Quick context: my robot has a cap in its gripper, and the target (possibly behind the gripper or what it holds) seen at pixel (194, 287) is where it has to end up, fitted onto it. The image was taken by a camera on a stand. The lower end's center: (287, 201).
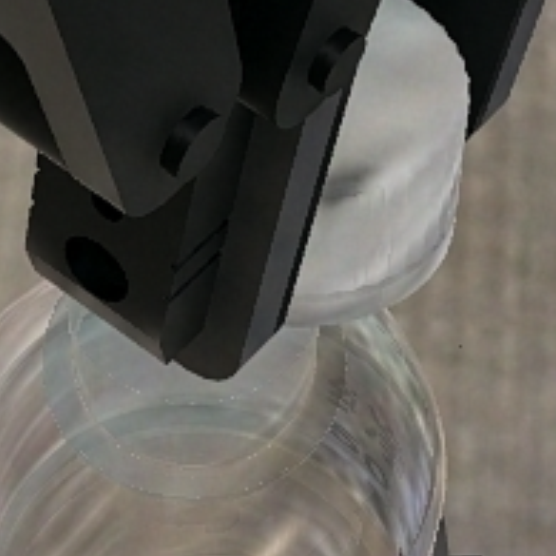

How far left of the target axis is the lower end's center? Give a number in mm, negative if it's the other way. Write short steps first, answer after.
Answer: Lower end at (287, 201), target at (194, 287)
Gap along the axis ≈ 17.2 mm
Pushed straight on, it lands at (280, 286)
Its miss has a component of 86.5 px right
Scale that way ≈ 10.25 px/mm
Offset = 86.5 / 10.25 = 8.4 mm
Final answer: -8.4
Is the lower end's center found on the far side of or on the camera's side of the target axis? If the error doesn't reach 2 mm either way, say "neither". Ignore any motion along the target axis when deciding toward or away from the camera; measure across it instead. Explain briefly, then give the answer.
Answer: Lower end at (287, 201), target at (194, 287)
Gap along the axis ≈ 17.2 mm
Pushed straight on, it lands at (280, 286)
Its miss has a component of 4.1 px away from the camera
Scale that way ≈ 9.15 px/mm
Offset = 4.1 / 9.15 = 0.4 mm
Final answer: neither
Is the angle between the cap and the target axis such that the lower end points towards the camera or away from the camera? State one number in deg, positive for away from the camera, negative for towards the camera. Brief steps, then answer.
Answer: If it were straight, the cap would be seen about 29° from end-on
It's seen about 44° from end-on
Its rear end leans 44 - 29 = 15° away from the camera, so its lower end points towards the camera
Final answer: -15
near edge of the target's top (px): (188, 406)
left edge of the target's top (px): (64, 282)
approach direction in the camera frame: [-0.04, 0.48, 0.88]
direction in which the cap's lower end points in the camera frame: [-0.05, 0.69, 0.72]
